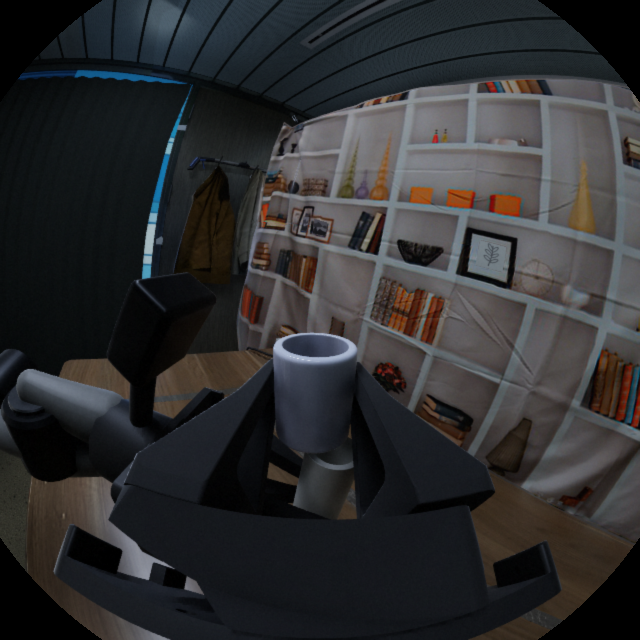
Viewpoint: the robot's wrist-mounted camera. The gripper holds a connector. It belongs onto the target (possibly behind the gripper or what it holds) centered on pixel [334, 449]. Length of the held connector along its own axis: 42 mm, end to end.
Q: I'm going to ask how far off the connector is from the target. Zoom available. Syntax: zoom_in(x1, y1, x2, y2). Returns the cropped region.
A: zoom_in(240, 310, 430, 500)
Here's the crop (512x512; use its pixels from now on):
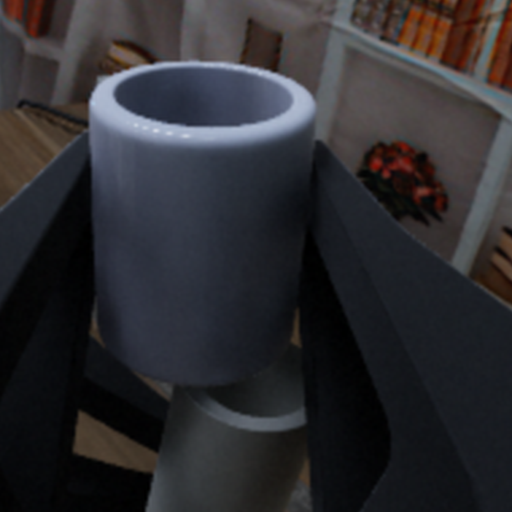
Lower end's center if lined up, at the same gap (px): (260, 358)
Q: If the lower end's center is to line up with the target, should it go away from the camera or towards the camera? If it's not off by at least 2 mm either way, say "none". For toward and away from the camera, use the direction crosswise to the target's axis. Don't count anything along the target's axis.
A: Towards
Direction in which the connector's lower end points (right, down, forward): [-0.04, 0.97, 0.25]
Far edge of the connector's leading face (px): (211, 272)
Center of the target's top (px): (255, 376)
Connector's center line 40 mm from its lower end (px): (203, 107)
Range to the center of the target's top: 12.4 cm
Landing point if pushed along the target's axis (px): (191, 341)
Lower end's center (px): (195, 324)
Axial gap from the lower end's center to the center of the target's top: 4.0 mm
